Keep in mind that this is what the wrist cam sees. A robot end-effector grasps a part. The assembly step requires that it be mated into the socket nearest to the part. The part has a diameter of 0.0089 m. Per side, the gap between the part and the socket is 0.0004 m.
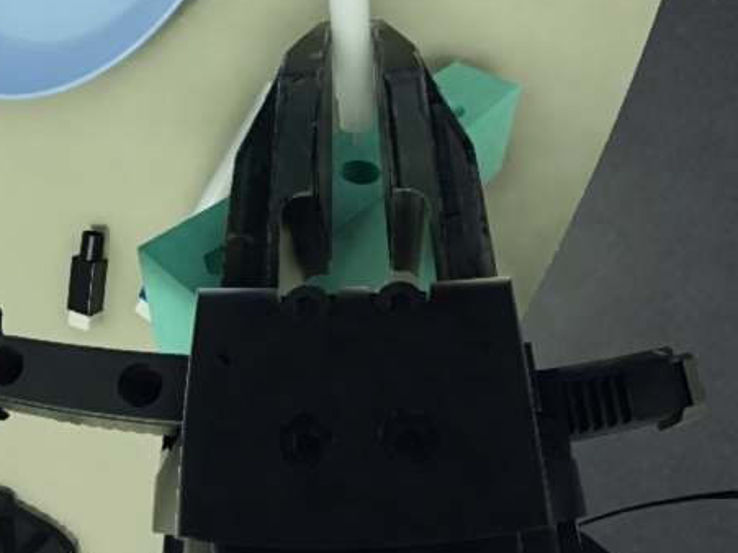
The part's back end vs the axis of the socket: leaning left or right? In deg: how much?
8° left

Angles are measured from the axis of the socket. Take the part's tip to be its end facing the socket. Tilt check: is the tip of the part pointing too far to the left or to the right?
right

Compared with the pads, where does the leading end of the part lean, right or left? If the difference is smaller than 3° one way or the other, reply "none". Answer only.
none

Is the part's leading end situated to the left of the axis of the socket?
Yes

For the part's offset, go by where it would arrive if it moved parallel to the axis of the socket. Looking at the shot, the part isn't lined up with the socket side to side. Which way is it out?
Left

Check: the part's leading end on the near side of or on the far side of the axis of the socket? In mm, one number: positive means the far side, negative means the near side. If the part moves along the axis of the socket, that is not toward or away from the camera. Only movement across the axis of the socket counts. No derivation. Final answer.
9.2

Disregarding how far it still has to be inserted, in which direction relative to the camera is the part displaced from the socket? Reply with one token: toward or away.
away
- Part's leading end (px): [358, 144]
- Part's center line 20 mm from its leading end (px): [353, 70]
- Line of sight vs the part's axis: 58°
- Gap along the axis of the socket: 1.6 mm
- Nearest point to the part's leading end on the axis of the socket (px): [360, 166]
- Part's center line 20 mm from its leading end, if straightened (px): [365, 71]
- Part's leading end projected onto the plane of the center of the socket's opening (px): [358, 150]
